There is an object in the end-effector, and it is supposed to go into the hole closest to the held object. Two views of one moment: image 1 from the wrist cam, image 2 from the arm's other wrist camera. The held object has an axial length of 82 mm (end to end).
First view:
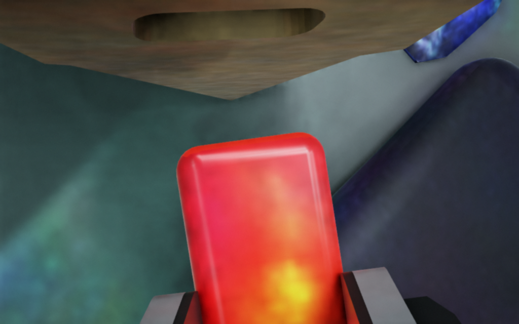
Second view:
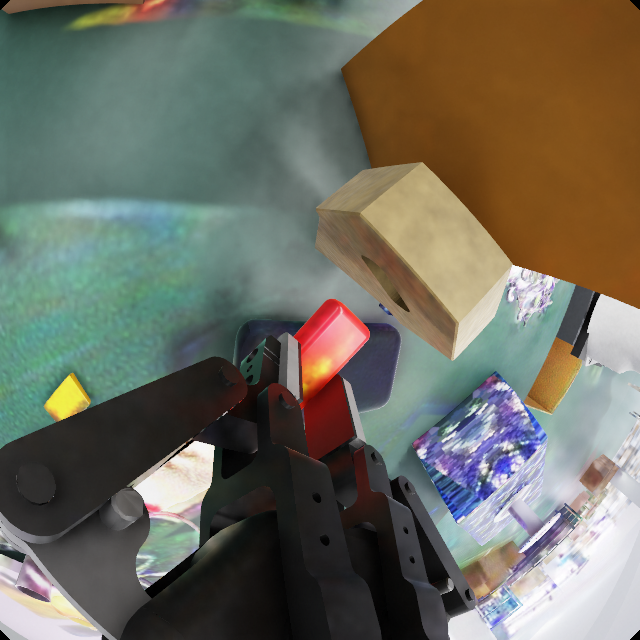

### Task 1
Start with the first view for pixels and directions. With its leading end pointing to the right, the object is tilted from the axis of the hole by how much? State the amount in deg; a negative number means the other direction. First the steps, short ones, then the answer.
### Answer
Leading end at (245, 138)
30 mm back along its center line: (273, 316)
If it were straight, that would be at (254, 318)
The difference has a component of 18.6 px to the right
At about 6.0 px/mm, that's 18.6 / 6.0 = 3.1 mm
Its back end leans asin(3.1 / 30) = 6° that way, so its leading end points to the left
Final answer: -6

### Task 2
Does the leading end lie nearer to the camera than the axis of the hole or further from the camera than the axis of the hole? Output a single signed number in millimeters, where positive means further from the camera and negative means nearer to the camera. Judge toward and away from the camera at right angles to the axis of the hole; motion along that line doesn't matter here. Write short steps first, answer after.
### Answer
The first view: leading end at (245, 138), hole at (226, 26)
The second view: leading end at (353, 314), hole at (386, 284)
Let g be the gap along the axis, d the offset away from the first view's camera, and s the offset to the right in the first view
s ≈ 2.0 mm
In the first view it looks 17.8 mm out along the axis: 0.96 g + 0.27 d = 17.8
In the second view it looks 0.0 mm across the axis (down is positive): -0.52 d + 0.85 s = 0.0
Solving: g = 17.6 mm, d = 3.3 mm
Final answer: 3.3

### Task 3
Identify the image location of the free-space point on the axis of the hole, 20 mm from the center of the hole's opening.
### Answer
(233, 154)

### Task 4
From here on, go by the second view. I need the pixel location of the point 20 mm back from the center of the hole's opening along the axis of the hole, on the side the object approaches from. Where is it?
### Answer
(350, 317)

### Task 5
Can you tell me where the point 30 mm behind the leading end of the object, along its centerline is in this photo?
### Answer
(305, 367)

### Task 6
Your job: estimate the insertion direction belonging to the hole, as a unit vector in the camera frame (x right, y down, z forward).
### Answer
[0.74, -0.67, -0.01]

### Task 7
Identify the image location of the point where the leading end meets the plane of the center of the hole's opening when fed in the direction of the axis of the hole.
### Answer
(384, 285)

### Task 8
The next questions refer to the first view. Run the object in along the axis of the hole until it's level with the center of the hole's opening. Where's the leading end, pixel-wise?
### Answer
(239, 31)
